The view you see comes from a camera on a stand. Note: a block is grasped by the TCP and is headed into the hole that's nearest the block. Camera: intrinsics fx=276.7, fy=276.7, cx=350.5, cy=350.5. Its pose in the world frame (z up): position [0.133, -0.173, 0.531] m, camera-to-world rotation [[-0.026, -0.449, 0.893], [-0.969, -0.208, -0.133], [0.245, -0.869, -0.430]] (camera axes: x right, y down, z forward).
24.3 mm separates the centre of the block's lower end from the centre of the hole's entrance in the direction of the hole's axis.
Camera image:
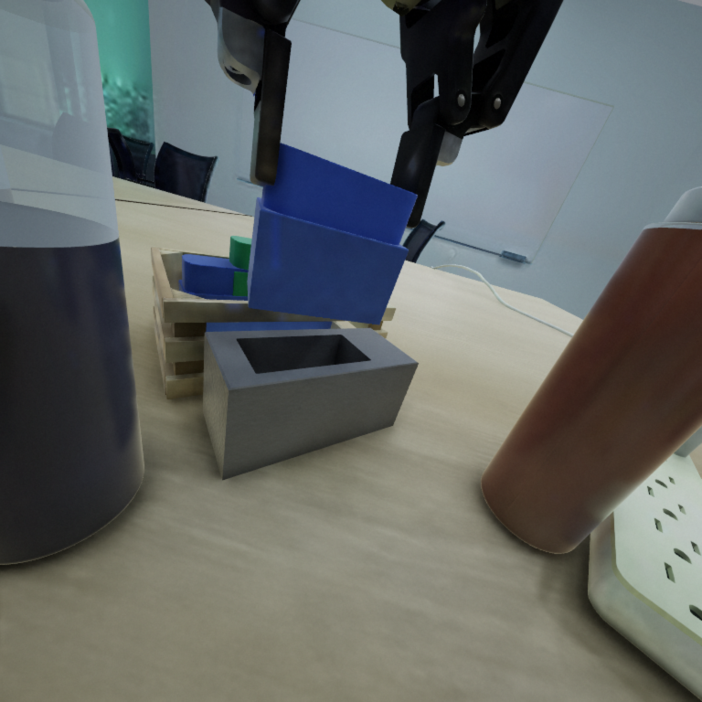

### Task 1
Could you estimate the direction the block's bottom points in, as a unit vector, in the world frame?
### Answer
[0.08, 0.05, -1.00]

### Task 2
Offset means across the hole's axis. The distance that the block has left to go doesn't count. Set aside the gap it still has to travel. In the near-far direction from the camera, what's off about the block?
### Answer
It's too far from the camera.

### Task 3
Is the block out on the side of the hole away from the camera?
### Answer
Yes

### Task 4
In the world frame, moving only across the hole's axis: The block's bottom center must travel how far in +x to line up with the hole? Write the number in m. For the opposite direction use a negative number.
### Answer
-0.005

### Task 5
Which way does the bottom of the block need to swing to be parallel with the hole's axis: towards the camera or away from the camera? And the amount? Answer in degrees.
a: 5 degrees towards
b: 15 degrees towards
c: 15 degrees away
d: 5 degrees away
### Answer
a

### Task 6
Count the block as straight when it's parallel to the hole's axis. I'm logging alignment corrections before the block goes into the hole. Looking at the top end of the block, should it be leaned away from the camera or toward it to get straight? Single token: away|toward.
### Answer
away

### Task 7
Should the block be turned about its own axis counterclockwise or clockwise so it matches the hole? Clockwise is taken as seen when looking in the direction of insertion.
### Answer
Counterclockwise

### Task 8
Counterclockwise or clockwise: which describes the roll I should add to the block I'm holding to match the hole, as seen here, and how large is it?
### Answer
Counterclockwise, 15°.

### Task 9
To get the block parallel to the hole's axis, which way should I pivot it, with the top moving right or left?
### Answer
Left

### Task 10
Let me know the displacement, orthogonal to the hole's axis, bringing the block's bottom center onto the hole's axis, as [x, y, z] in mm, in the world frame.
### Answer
[-5.0, -1.6, 0.0]

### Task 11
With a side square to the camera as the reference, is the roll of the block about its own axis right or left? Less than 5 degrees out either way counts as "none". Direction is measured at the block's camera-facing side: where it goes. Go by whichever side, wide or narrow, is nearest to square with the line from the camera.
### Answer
Right

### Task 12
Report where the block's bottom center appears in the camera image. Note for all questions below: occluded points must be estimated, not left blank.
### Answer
(314, 302)

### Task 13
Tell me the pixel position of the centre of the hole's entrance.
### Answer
(307, 350)

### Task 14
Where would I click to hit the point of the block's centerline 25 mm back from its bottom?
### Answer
(326, 253)

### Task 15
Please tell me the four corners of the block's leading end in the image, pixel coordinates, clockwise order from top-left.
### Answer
(247, 280), (360, 299), (380, 325), (248, 307)

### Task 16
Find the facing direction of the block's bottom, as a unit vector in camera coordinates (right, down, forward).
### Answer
[-0.29, 0.82, 0.49]

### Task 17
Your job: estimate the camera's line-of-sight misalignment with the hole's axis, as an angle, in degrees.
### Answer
63 degrees

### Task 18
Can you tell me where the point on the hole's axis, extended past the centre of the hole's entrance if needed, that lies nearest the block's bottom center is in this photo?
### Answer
(316, 306)

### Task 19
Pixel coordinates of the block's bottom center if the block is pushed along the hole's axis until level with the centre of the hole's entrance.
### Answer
(305, 345)

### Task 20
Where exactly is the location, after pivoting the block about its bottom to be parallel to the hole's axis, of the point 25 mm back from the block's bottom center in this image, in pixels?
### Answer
(324, 251)

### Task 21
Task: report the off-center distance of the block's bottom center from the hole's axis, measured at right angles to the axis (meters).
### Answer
0.005 m
